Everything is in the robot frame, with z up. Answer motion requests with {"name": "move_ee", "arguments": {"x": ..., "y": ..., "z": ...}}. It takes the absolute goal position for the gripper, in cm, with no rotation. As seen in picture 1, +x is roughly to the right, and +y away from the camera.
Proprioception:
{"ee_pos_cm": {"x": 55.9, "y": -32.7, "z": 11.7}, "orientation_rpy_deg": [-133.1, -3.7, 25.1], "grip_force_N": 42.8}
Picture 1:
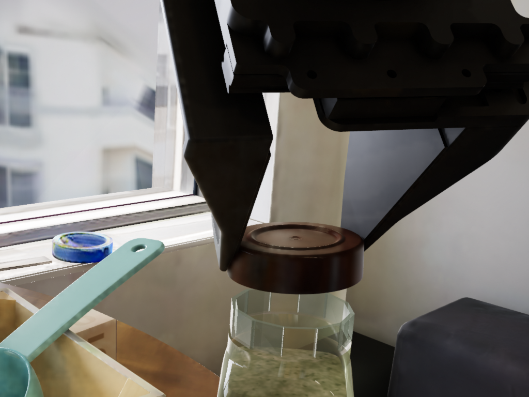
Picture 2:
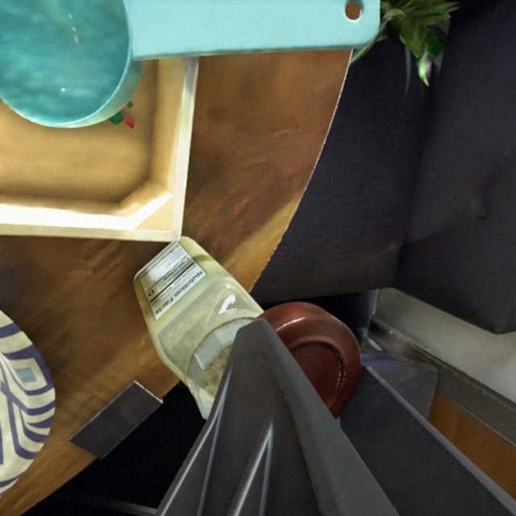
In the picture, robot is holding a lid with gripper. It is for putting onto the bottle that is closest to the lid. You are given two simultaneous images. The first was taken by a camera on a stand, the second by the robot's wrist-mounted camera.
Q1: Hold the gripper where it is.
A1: {"name": "move_ee", "arguments": {"x": 55.9, "y": -32.7, "z": 11.7}}

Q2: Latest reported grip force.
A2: 42.8 N

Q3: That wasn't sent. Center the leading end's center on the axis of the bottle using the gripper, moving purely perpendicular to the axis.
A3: {"name": "move_ee", "arguments": {"x": 56.0, "y": -34.1, "z": 11.7}}
